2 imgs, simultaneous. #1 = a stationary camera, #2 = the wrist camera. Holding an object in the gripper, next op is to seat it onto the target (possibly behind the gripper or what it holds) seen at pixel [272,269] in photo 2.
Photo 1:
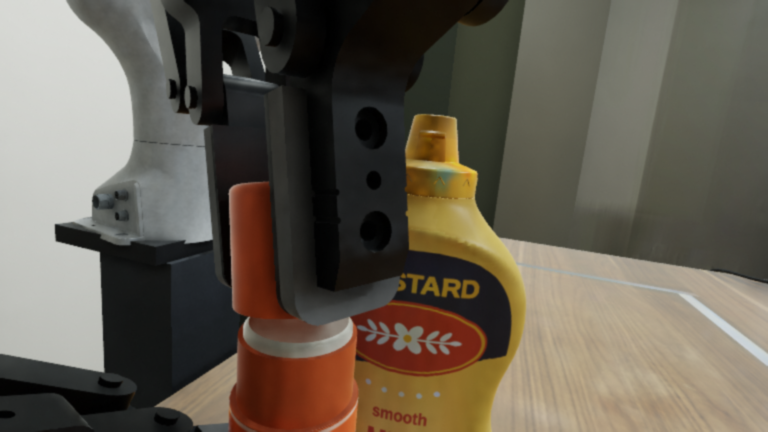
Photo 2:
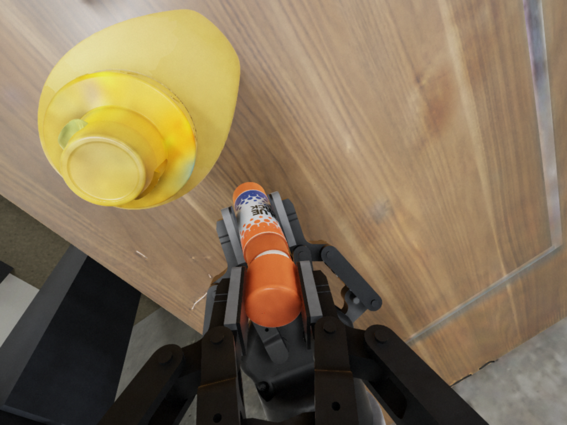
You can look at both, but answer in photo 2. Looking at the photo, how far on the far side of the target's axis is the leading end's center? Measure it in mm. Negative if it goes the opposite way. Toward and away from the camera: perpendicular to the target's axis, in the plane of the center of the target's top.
-1
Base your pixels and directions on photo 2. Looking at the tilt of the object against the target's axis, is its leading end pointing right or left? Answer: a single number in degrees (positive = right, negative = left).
+10
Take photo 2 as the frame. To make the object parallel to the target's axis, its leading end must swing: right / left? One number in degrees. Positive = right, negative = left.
-10
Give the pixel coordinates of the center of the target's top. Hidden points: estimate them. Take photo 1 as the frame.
[300, 318]
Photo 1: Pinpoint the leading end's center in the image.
[301, 300]
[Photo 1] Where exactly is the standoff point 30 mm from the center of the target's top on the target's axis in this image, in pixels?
[308, 178]
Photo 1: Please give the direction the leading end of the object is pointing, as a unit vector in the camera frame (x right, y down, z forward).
[0.02, 1.00, 0.03]
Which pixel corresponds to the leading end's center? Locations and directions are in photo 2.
[272, 273]
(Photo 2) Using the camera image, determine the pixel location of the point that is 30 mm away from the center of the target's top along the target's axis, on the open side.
[285, 310]
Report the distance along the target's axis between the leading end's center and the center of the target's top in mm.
4 mm
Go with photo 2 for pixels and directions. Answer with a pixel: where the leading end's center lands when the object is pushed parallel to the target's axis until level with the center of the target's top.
[270, 269]
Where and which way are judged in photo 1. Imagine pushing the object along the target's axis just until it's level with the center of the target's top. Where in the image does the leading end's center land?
[300, 316]
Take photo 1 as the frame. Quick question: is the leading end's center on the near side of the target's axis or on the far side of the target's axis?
far side
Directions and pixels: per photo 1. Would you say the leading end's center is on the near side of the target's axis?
no
